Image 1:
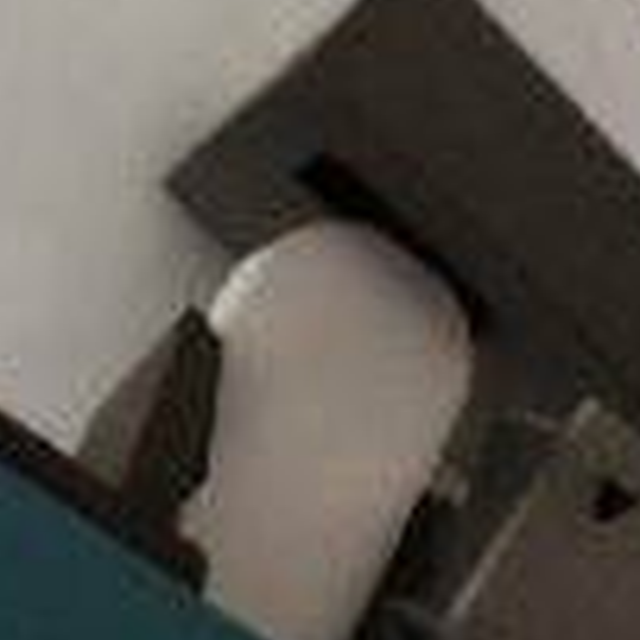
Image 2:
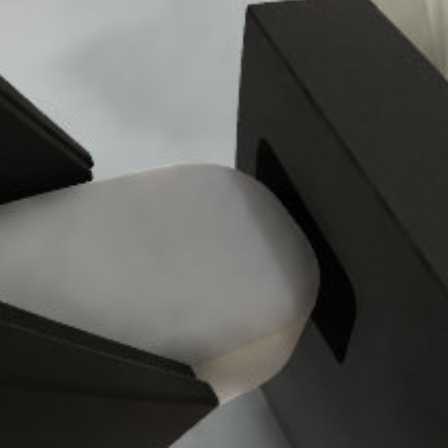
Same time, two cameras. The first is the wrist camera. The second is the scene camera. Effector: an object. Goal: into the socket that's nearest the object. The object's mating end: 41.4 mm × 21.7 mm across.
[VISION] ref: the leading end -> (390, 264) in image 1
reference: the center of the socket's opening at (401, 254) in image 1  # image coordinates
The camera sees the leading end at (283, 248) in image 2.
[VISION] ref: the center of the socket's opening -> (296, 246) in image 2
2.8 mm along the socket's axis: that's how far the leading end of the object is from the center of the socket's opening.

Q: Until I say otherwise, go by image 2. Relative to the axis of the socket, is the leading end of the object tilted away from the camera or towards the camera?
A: away
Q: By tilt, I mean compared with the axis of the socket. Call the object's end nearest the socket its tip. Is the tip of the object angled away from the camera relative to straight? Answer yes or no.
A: yes
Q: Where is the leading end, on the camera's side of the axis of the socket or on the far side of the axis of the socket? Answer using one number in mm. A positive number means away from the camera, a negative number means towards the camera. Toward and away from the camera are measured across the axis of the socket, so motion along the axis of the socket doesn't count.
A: 0.0
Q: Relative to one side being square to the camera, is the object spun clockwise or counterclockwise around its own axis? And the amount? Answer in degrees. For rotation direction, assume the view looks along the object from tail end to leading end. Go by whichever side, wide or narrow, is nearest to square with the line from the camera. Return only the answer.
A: 35° counterclockwise
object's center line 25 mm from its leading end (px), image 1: (323, 383)
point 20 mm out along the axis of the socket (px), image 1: (326, 339)
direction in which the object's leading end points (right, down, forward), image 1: [0.42, -0.74, 0.53]
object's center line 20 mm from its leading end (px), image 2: (193, 276)
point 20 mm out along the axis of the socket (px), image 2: (201, 277)
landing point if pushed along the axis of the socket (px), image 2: (296, 244)
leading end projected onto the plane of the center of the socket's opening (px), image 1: (400, 252)
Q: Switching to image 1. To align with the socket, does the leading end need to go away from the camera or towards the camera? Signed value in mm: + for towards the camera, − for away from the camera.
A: -0.3
